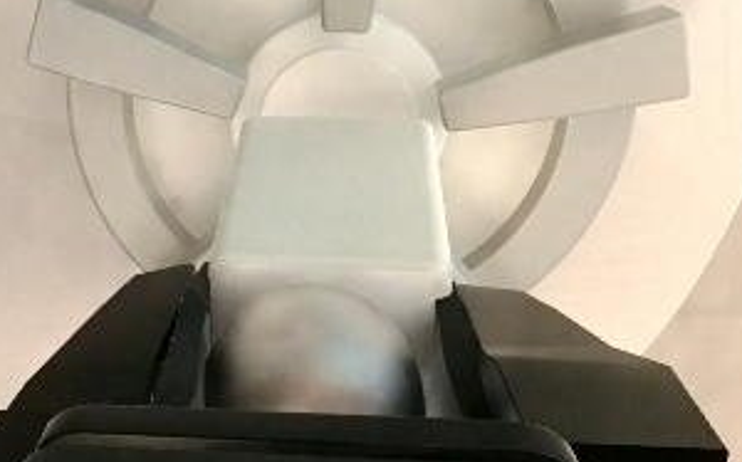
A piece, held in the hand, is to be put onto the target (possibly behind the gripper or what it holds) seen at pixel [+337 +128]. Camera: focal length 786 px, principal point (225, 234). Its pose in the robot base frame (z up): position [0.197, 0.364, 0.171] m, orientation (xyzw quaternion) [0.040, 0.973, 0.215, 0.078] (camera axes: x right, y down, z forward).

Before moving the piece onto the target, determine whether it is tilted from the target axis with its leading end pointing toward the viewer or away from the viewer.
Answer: Away

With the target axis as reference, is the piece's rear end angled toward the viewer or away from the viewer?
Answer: Toward

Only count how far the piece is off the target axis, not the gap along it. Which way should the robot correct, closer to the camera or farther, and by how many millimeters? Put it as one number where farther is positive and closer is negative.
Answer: -5 mm

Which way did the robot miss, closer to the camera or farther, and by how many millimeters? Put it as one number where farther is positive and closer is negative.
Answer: +5 mm

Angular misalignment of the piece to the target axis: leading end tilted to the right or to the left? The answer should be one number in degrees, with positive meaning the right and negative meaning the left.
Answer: 0

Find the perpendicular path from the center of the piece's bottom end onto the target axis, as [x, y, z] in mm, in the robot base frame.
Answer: [-0.8, -4.7, 0.0]

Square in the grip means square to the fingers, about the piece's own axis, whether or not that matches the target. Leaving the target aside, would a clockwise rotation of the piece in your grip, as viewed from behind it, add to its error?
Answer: Yes

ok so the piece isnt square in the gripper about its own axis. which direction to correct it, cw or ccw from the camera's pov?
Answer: ccw

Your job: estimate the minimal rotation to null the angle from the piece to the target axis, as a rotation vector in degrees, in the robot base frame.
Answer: [-2, 0, 0]

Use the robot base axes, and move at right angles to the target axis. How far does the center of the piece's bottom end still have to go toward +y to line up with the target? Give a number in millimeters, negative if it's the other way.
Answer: -5
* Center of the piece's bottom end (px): (332, 205)
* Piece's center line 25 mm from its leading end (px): (330, 260)
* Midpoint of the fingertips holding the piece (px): (327, 326)
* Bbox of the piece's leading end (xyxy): [241, 114, 433, 289]
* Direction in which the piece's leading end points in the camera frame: [0.14, -0.40, 0.91]
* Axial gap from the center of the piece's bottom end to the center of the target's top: 34 mm
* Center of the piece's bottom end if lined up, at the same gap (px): (335, 182)
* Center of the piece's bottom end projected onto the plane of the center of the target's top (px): (334, 147)
